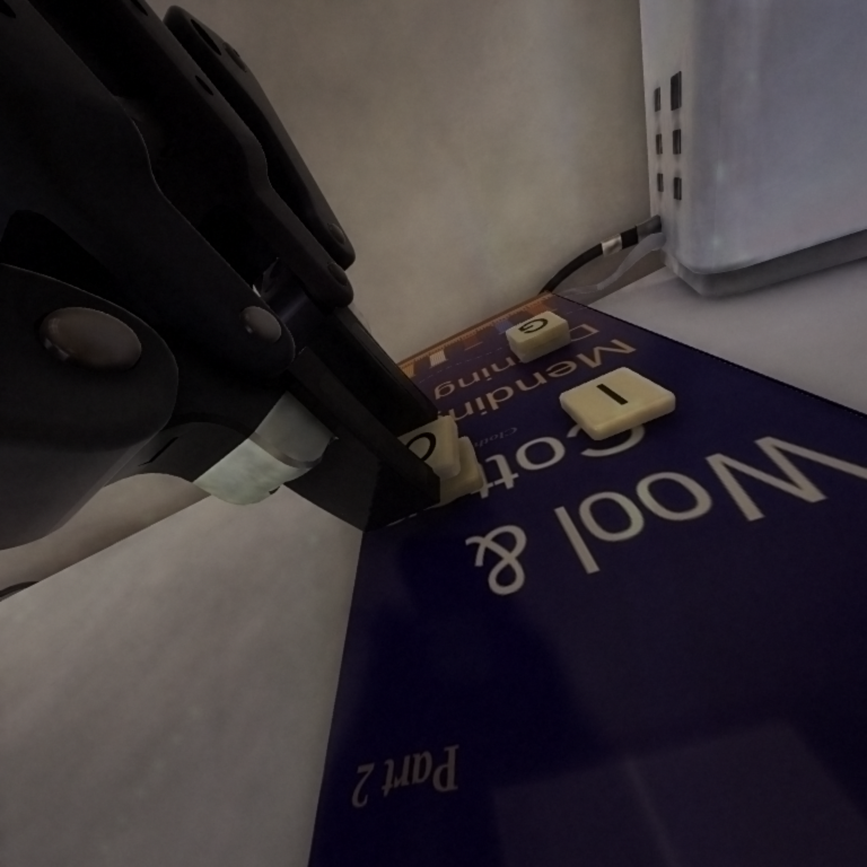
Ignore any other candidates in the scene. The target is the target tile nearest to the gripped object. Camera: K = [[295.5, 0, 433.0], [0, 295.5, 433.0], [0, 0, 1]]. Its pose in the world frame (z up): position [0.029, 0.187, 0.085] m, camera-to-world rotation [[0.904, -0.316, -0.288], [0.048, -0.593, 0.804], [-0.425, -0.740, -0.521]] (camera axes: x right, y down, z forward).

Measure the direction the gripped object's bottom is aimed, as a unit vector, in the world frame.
[0.09, 0.07, -0.99]
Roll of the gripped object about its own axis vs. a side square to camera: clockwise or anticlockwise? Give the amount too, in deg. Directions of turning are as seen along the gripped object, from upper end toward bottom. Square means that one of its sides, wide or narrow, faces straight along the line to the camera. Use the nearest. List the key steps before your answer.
Across its bottom, its midline runs from [397, 471] to [459, 446]
Square to the camera, that would run from [399, 482] to [454, 436]
So it's rolled about 29° clockwise
=> Clockwise, 29°
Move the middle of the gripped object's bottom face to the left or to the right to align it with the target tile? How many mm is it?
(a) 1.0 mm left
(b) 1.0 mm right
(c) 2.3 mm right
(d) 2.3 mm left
c
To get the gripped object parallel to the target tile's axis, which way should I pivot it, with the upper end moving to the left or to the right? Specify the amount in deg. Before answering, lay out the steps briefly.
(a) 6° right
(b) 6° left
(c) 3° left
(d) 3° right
Bottom at [427, 459]
10 mm back along its center line: [406, 434]
If it were straight, that would be at [409, 431]
The difference has a component of 4.4 px to the left
At about 4.05 px/mm, that's 4.4 / 4.05 = 1.1 mm
Its upper end leans asin(1.1 / 10) = 6° that way, so its bottom points to the right
=> a
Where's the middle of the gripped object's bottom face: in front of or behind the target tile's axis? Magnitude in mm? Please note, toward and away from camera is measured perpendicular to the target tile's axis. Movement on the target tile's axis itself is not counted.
In front, 1.3 mm
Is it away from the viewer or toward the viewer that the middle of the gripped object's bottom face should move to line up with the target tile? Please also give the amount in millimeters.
Away, 1.3 mm
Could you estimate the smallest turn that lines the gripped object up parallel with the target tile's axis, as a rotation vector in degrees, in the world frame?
[-4, 5, 0]
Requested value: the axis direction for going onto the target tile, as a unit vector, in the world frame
[0.00, 0.00, -1.00]
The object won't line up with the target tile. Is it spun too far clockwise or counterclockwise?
It's spun 7° too far clockwise.
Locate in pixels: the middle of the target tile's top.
[440, 465]
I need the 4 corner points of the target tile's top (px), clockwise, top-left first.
[410, 457], [467, 433], [480, 476], [410, 503]
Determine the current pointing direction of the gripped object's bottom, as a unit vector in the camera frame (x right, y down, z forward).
[0.50, 0.66, 0.55]
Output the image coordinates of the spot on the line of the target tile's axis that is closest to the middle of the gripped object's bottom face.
[433, 452]
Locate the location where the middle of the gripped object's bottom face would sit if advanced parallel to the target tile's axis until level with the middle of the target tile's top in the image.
[435, 472]
